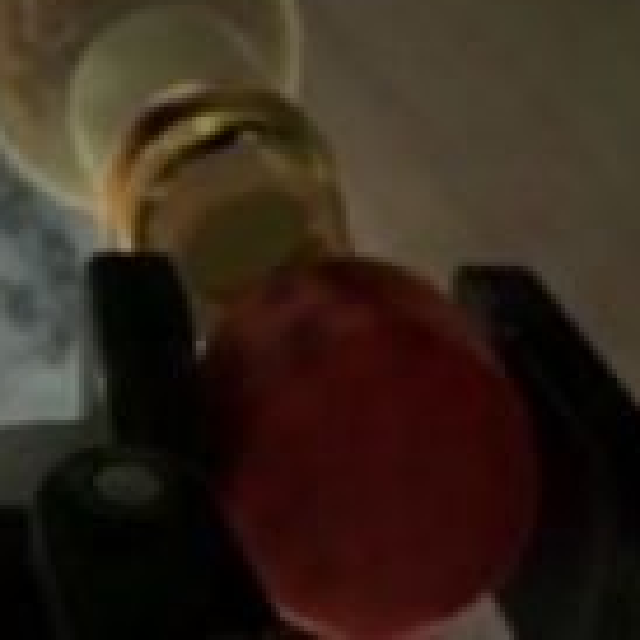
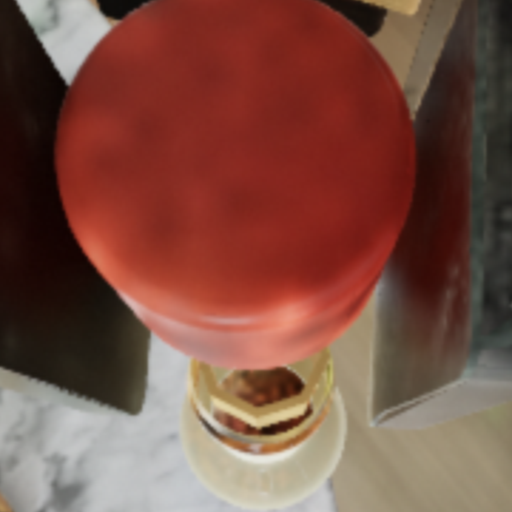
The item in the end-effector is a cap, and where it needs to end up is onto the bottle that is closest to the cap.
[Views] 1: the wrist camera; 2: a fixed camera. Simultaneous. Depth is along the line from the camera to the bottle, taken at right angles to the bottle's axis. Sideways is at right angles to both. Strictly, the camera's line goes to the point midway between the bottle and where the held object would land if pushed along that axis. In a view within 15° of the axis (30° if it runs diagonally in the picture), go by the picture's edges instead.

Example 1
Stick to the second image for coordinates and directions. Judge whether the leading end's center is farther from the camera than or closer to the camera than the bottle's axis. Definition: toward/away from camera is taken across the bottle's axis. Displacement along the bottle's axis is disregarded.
farther
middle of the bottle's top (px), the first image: (262, 268)
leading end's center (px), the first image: (339, 402)
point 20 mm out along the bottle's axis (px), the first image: (311, 353)
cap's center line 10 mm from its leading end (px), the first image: (372, 465)
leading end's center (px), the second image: (248, 233)
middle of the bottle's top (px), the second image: (262, 350)
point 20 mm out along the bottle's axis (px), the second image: (260, 301)
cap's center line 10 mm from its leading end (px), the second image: (242, 171)
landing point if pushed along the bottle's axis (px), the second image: (256, 340)
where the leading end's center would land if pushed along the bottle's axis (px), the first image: (253, 253)
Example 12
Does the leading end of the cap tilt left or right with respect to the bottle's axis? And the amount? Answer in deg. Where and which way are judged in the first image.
right, 1.1 deg
